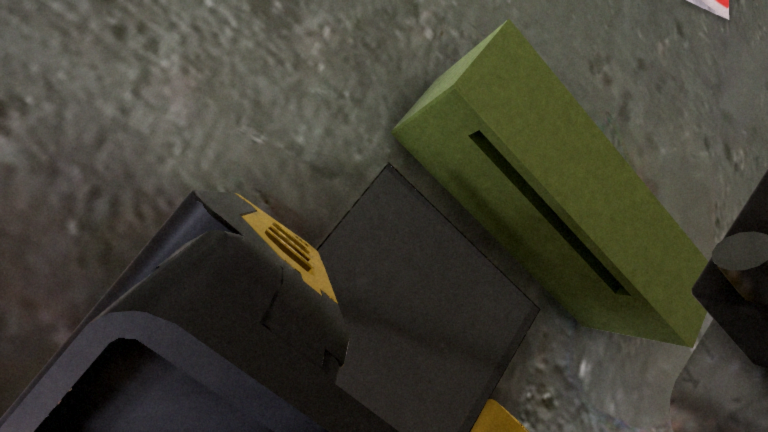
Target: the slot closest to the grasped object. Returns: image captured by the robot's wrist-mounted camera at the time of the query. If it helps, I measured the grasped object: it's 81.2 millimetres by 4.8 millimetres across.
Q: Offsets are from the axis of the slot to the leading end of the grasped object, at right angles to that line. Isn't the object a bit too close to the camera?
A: No

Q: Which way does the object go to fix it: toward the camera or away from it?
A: Toward the camera, 10.1 mm.

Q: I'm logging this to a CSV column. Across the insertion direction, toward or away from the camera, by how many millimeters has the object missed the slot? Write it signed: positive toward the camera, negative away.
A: -10.1

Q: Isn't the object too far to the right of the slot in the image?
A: No
